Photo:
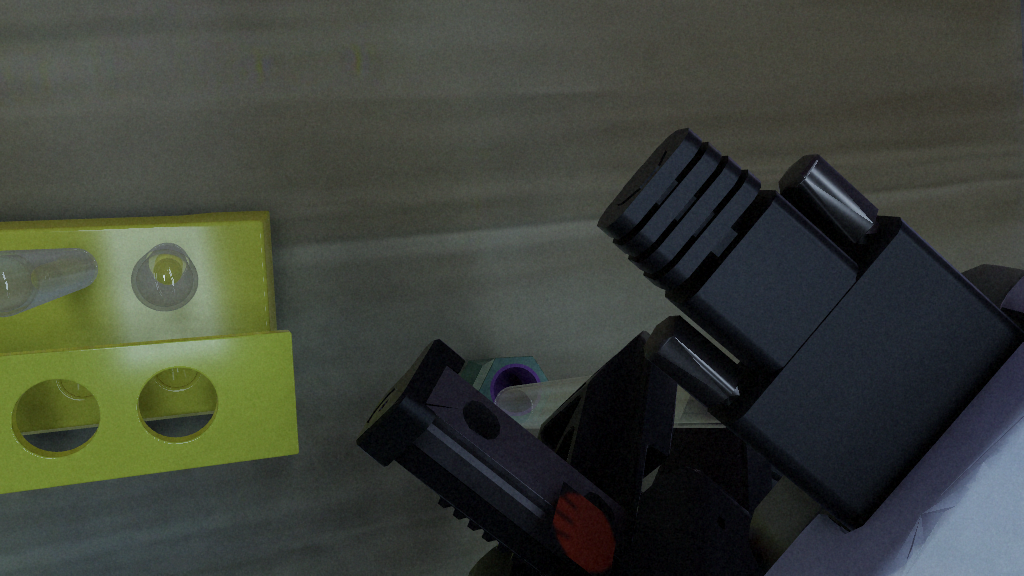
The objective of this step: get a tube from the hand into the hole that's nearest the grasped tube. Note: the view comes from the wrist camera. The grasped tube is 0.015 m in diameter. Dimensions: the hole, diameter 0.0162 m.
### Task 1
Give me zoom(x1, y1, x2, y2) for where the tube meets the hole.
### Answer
zoom(440, 340, 590, 490)
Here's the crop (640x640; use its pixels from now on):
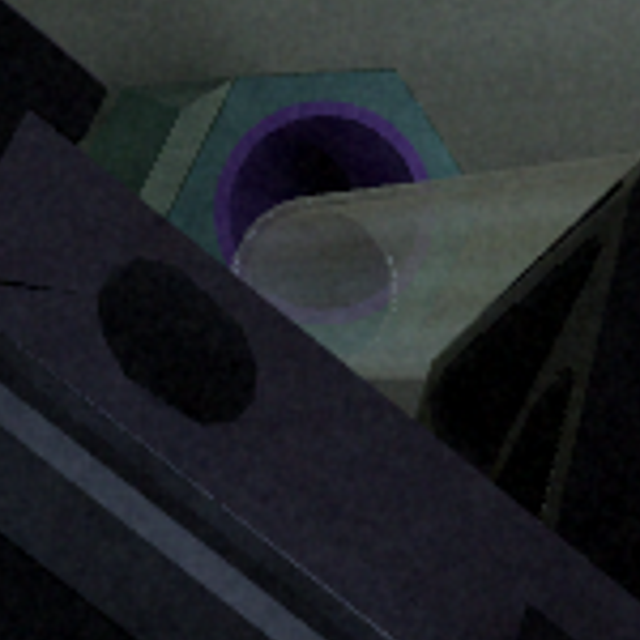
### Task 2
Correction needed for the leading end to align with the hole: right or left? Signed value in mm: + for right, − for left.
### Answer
+1.1
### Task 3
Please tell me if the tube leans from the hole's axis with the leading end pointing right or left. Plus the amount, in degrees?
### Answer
left, 10°
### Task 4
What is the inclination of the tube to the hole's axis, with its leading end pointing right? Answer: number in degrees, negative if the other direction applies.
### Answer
-10
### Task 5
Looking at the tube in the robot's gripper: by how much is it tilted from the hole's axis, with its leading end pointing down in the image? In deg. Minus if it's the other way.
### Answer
+1
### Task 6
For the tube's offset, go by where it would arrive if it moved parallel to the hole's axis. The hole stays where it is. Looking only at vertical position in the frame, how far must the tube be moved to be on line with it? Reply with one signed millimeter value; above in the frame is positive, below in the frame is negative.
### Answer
+6.3 mm
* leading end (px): (314, 287)
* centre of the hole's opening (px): (324, 212)
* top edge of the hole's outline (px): (324, 115)
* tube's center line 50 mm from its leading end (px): (517, 273)
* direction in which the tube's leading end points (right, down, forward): [-0.28, 0.15, 0.95]
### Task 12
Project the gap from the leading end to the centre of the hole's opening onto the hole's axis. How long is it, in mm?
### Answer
Hard to tell from nearly end-on: probably 0 to 6 mm. A side view would help.
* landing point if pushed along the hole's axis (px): (311, 287)
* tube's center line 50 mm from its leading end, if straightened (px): (399, 283)
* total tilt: 10°
